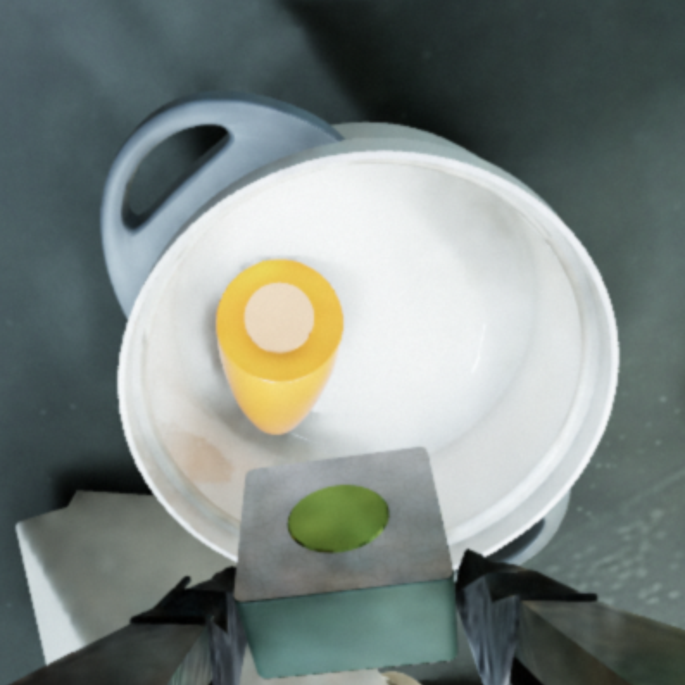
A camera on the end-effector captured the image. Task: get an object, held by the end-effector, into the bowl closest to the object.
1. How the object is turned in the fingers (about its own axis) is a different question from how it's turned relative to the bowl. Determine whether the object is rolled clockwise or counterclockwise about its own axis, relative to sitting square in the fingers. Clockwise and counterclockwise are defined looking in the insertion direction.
Counterclockwise
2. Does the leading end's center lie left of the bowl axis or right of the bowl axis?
Left
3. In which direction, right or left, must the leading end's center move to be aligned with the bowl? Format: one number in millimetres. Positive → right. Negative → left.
7.0
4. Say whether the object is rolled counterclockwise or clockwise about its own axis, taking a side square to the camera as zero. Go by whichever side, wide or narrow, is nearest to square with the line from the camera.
Counterclockwise
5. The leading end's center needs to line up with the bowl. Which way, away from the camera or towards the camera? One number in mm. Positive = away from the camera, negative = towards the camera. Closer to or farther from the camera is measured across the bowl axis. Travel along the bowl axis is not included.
-1.6
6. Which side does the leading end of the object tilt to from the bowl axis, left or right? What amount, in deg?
Right, 1 degree
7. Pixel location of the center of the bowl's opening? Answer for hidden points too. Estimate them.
[364, 412]
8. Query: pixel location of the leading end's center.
[341, 497]
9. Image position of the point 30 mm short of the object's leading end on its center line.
[347, 602]
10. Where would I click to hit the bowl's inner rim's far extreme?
[379, 582]
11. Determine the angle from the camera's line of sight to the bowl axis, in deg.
32 degrees
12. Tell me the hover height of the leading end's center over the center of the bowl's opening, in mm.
29.5 mm
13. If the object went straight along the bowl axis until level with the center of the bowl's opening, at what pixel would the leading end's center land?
[335, 421]
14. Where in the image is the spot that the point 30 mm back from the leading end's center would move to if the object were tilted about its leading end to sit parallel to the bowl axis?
[349, 600]
